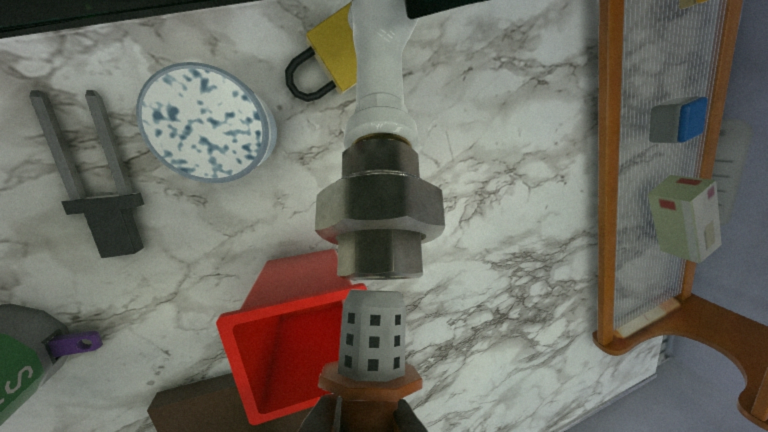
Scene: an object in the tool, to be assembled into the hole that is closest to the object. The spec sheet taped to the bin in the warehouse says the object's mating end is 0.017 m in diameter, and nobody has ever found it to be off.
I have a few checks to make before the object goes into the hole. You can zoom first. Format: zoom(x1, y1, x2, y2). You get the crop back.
zoom(250, 162, 520, 432)
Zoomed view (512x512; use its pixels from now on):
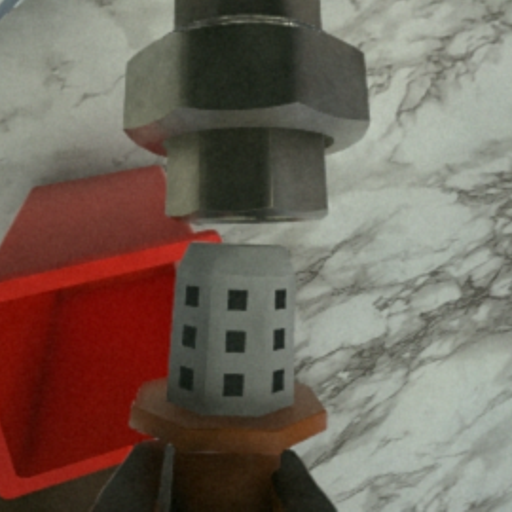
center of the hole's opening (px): (249, 220)
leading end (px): (236, 243)
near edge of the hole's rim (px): (250, 217)
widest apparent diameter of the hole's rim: 115 px
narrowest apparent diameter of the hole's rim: 6 px
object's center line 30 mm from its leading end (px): (225, 474)
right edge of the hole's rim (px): (307, 219)
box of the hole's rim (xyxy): [192, 216, 307, 223]
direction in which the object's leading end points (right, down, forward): [0.04, -0.96, 0.27]
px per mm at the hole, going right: 6.0
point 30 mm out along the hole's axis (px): (253, 426)
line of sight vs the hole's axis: 87 degrees
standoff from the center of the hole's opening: 3.7 mm
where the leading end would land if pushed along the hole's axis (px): (236, 218)
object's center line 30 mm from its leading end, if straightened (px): (239, 475)
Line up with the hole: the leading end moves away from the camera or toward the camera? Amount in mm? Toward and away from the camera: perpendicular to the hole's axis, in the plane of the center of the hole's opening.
Hard to tell from this view: probably between 1.0 mm away and 27.0 mm away. I'd look again from closer, or from another side.
